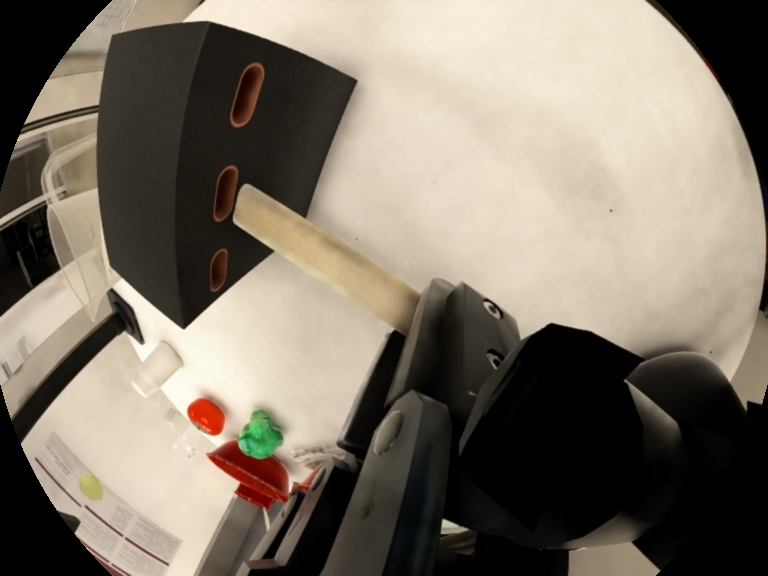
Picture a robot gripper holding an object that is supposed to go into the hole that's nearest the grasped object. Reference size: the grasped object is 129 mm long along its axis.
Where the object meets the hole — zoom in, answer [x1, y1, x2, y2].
[150, 90, 380, 320]
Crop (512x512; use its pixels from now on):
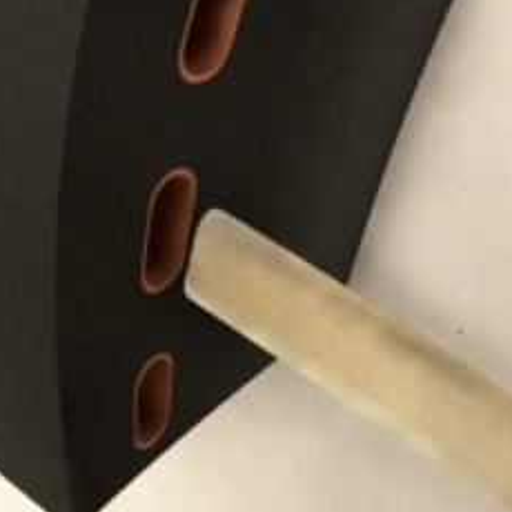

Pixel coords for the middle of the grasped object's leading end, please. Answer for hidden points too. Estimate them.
(199, 251)

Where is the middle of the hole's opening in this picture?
(168, 232)

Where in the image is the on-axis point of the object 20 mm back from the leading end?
(316, 328)

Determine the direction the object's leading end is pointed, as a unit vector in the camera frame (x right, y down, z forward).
[-0.84, -0.54, -0.05]

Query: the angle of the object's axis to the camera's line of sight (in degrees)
58

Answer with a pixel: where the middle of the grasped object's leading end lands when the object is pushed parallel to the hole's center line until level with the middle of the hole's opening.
(180, 242)

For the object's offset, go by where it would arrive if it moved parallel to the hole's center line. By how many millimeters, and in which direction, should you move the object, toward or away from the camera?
3.7 mm toward the camera

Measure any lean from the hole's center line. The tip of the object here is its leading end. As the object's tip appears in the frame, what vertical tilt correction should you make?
Tip tilted down

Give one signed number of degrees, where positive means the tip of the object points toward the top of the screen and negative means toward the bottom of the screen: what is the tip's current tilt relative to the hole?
6

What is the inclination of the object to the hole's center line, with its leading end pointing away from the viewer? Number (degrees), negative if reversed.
0

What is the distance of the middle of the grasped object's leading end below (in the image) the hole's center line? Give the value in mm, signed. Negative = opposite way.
0.5

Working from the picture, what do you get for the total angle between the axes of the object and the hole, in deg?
6
